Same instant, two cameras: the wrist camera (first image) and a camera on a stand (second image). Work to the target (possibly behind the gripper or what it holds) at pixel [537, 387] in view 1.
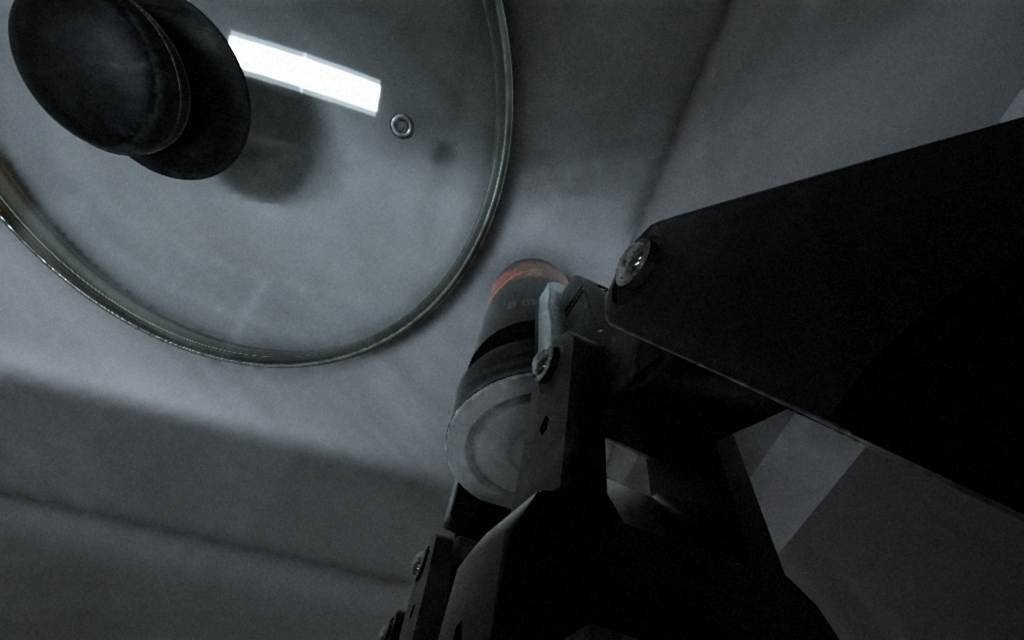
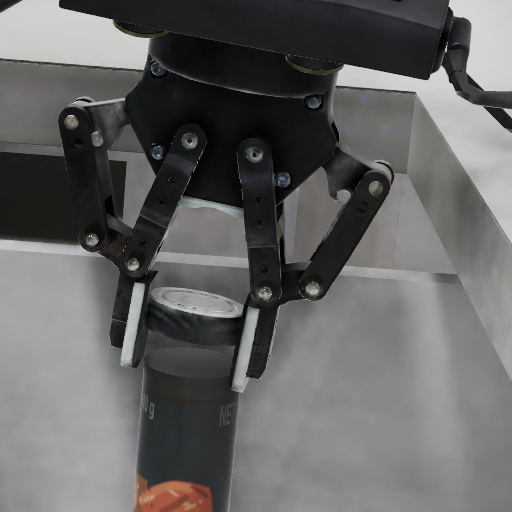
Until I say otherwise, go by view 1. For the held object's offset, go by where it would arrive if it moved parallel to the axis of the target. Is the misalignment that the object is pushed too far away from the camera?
No
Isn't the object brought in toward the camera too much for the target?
Yes
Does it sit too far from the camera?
No.
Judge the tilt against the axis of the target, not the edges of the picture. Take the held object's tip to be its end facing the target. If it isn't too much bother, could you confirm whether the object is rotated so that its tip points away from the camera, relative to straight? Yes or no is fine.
No
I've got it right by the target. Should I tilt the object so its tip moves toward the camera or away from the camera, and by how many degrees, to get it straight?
Tip away from the camera, 7°
